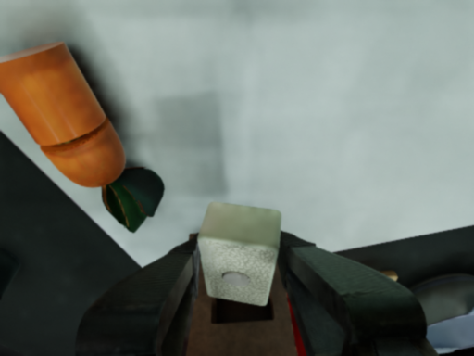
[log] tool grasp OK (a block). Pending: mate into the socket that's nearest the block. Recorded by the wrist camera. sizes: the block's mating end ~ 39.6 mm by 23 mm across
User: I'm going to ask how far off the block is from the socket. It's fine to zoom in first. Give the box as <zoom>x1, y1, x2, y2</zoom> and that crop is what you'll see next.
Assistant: <zoom>150, 156, 350, 356</zoom>
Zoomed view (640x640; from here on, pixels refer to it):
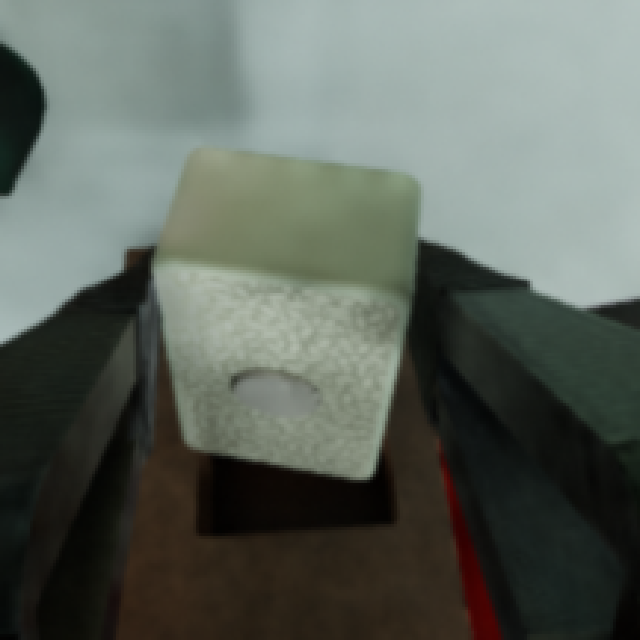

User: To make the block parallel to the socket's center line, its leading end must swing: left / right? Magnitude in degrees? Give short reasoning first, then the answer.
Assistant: Leading end at [286, 411]
50 mm back along its center line: [282, 288]
If it were straight, that would be at [264, 271]
The difference has a component of 15.2 px right
At about 5.85 px/mm, that's 15.2 / 5.85 = 2.6 mm
Its tail end leans asin(2.6 / 50) = 3° that way, so its leading end points left
=> 3 deg right

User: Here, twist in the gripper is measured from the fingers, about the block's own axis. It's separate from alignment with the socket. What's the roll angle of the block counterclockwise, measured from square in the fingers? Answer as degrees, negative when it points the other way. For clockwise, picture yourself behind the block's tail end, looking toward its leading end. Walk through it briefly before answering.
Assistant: Across its leading end, its midline runs from [200, 396] to [374, 427]
Square in the fingers, that would run from [198, 416] to [374, 407]
So it's rolled about 13° clockwise
=> -13

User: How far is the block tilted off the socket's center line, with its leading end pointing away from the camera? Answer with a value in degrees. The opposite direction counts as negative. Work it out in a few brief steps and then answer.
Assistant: If it were straight, the block would be seen about 27° from end-on
It's seen about 23° from end-on
Its tail end leans 27 - 23 = 4° towards the camera, so its leading end points away from the camera
=> +4

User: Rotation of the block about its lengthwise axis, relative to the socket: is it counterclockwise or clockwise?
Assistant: Clockwise

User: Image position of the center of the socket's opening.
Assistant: [293, 466]

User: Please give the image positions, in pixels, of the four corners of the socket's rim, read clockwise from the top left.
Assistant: [199, 415], [383, 401], [399, 523], [195, 538]

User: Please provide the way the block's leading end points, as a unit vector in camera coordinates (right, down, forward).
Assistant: [0.02, 0.70, 0.72]

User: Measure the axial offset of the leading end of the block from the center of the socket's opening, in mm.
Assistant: 25.1

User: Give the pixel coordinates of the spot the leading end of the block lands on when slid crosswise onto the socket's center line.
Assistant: [285, 413]

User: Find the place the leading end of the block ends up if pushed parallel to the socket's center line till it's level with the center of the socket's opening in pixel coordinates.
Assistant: [294, 465]
